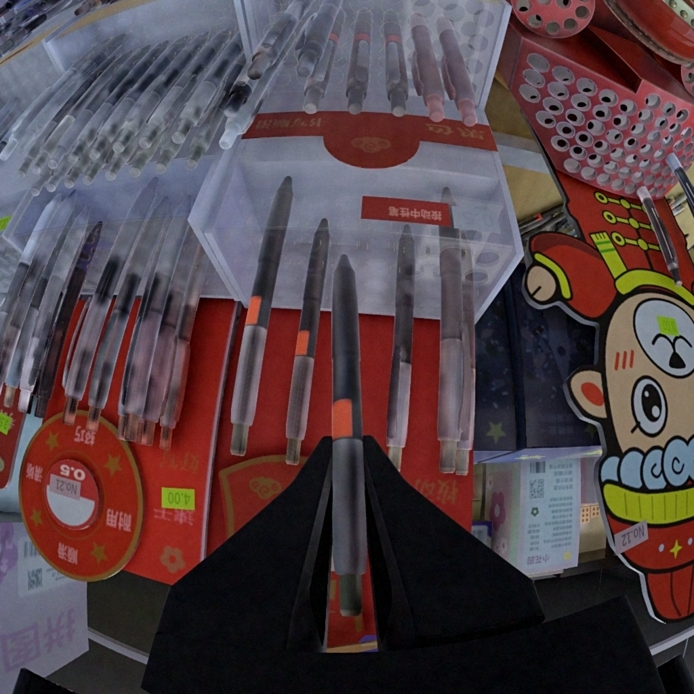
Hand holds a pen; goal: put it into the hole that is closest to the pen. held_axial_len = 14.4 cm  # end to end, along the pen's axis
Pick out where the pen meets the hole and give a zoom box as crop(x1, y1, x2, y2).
crop(300, 240, 410, 350)
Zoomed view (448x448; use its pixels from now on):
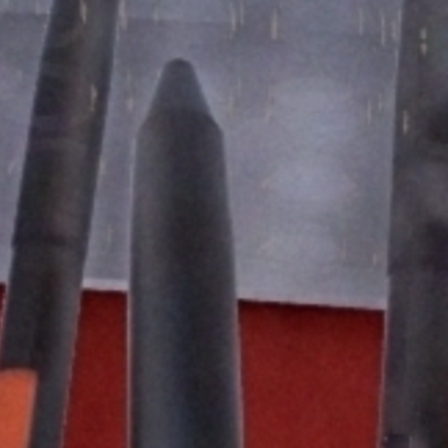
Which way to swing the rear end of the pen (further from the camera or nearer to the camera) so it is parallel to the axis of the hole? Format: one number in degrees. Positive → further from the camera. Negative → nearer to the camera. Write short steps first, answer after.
If it were straight, the pen would be seen about 54° from end-on
It's seen about 40° from end-on
Its rear end leans 54 - 40 = 14° nearer to the camera, so its leading end points further from the camera
Answer: 14
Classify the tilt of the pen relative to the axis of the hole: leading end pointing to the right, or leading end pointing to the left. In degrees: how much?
5 degrees left
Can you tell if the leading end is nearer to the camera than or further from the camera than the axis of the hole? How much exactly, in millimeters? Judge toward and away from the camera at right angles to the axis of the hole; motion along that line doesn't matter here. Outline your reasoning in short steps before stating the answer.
Leading end at x=177, y=65, hole at x=177, y=25
Gap along the axis ≈ 4.0 mm
Pushed straight in, it lands at x=180, y=38
Its miss has a component of 12.6 px further from the camera
Scale that way ≈ 5.23 px/mm
Offset = 12.6 / 5.23 = 2.4 mm
Answer: 2.4 mm further
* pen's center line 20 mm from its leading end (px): x=180, y=187
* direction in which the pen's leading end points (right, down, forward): [-0.02, -0.81, 0.58]
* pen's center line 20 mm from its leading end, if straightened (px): x=162, y=214
